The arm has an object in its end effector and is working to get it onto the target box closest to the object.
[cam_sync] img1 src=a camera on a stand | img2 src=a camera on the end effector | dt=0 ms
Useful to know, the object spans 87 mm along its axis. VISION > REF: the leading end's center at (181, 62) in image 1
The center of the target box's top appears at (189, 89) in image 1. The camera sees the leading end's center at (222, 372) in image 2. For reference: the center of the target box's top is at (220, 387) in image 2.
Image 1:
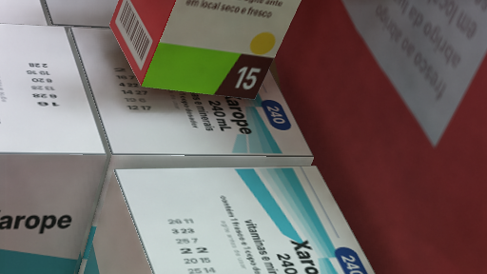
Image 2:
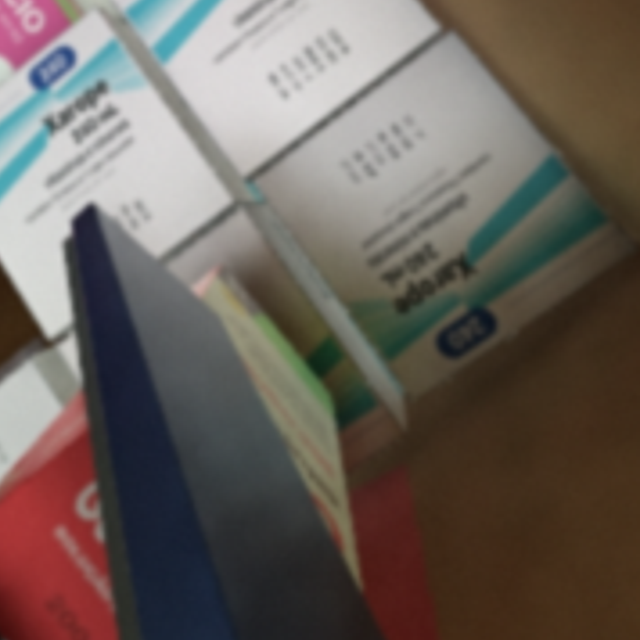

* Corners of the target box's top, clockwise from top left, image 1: (68, 25), (254, 35), (316, 157), (110, 155)
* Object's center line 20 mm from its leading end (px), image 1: (204, 8)
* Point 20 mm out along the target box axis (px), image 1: (205, 37)
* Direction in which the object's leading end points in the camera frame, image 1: [-0.37, 0.79, 0.49]
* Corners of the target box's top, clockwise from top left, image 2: (53, 345), (243, 203), (409, 435), (196, 577)
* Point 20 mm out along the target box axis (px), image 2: (199, 410)
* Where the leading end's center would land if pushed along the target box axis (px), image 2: (228, 365)
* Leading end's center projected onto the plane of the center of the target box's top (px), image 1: (176, 80)
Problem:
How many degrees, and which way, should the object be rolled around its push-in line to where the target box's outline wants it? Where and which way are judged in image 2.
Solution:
3° clockwise.
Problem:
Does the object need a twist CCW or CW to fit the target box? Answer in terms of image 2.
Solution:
It needs a 3° twist CW.
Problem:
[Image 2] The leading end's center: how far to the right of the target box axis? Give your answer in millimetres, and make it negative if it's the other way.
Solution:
2.0
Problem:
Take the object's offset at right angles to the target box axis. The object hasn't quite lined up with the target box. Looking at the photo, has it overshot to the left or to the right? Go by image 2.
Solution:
It has overshot to the right.
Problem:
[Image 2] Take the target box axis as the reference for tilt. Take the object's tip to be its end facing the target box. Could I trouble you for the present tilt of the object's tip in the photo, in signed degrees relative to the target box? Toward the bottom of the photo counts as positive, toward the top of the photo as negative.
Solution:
-4°
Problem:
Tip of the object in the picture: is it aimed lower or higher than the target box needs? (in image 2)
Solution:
higher
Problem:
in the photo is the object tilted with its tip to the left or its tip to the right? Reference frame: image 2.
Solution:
left
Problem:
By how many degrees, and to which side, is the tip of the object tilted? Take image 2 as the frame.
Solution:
7° to the left
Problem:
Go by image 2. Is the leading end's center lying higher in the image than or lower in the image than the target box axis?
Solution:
Higher
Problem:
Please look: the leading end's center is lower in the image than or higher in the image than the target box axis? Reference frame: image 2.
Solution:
Higher
